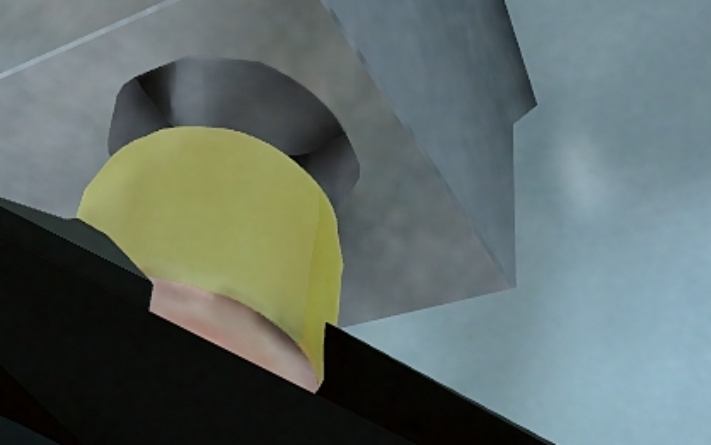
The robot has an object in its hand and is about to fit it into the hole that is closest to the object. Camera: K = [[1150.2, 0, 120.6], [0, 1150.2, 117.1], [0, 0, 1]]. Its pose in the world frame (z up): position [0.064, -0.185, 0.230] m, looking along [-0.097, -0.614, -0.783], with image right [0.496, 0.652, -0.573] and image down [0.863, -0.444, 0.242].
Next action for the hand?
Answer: It's lined up and straight, so push it straight in.

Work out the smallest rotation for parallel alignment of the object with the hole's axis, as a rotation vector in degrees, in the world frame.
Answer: [0, 0, 0]

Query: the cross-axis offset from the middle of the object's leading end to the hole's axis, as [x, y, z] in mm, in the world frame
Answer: [-0.2, 0.4, 0.1]

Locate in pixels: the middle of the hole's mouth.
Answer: x=230, y=152

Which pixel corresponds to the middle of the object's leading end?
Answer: x=217, y=202

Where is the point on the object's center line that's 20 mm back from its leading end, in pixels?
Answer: x=192, y=303

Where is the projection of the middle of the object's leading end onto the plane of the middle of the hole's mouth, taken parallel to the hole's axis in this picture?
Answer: x=229, y=154

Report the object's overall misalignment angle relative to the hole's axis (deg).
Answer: 1°
